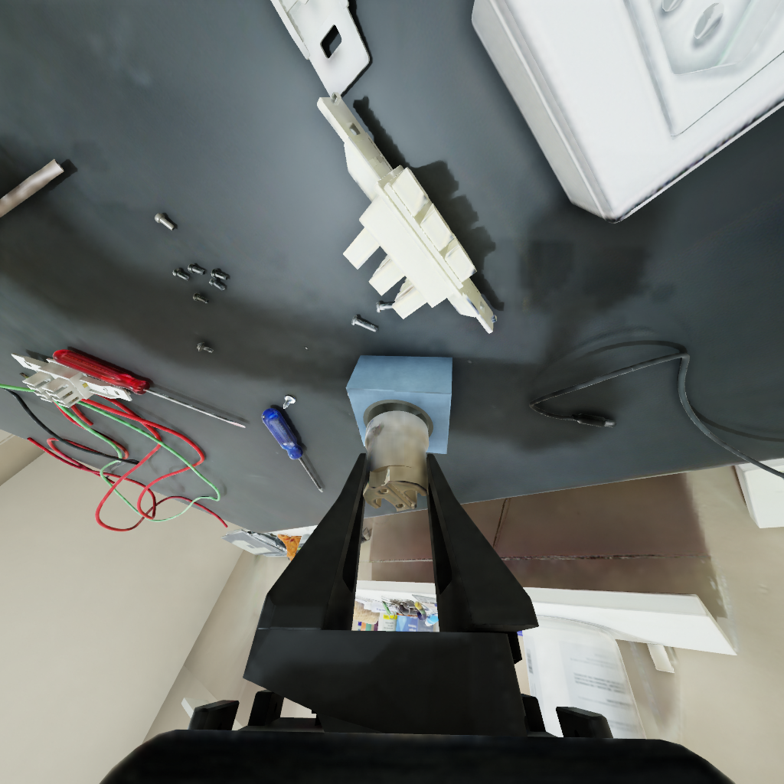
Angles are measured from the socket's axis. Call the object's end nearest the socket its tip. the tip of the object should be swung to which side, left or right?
right

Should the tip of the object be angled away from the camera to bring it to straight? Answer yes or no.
no

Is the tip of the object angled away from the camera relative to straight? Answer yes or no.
yes
